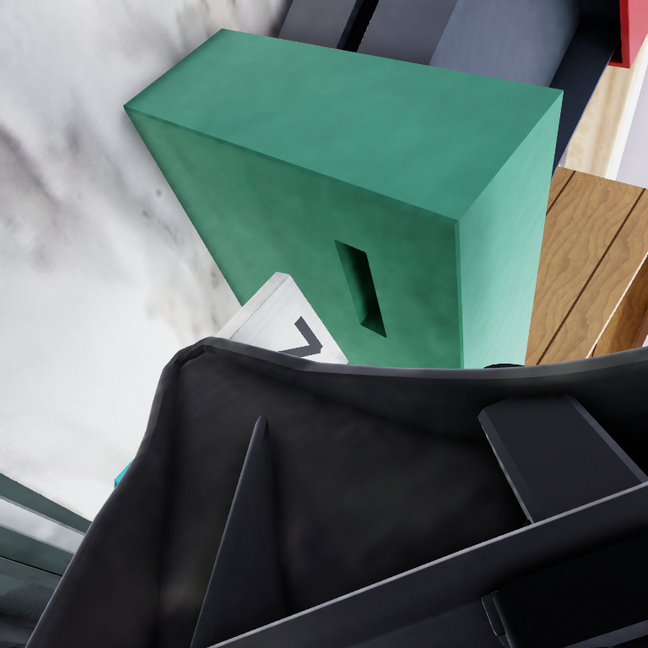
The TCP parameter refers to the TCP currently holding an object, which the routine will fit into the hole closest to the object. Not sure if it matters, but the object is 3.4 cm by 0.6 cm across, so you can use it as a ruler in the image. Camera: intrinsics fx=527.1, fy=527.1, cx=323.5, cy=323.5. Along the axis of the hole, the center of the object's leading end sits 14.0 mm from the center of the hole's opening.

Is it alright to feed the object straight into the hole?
Not yet. Turn the object 19 degrees clockwise, as seen from its tail end. Shift the object 5.4 mm right and 2.0 mm towards the camera. Then slide it straight in.
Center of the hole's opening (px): (362, 293)
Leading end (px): (314, 318)
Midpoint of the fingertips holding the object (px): (270, 382)
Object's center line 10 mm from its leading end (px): (291, 345)
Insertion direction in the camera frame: [0.61, -0.72, 0.34]
